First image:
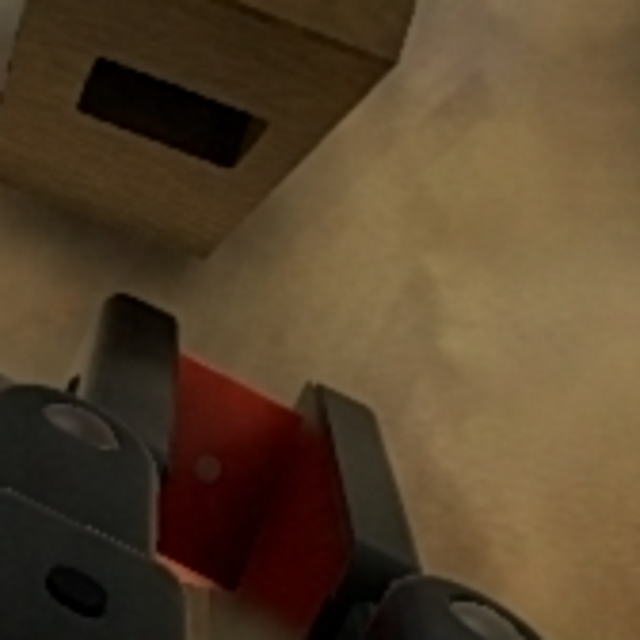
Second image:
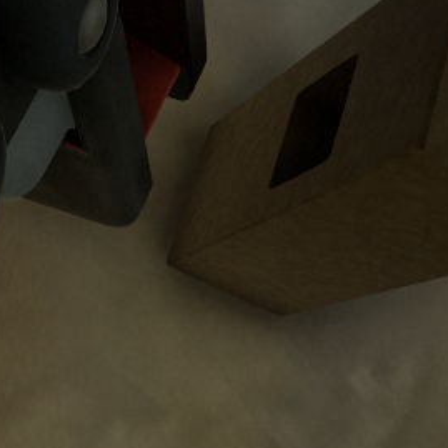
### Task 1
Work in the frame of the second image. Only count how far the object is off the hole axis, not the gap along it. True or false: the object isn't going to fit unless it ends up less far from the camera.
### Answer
False
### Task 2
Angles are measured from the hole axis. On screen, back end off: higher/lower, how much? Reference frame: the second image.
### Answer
Higher, 3°
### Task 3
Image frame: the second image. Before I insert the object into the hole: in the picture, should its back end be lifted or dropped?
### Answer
Dropped
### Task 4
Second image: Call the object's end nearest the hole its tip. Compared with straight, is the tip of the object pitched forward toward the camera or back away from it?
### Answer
The tip is pitched forward toward the camera.
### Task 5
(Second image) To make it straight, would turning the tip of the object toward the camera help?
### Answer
No
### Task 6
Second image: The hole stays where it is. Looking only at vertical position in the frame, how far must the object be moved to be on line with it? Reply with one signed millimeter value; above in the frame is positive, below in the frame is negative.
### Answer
+10.6 mm
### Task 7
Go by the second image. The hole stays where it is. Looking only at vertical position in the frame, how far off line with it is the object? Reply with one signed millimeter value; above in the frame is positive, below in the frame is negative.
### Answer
-10.6 mm
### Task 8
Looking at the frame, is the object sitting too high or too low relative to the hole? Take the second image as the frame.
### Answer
Too low
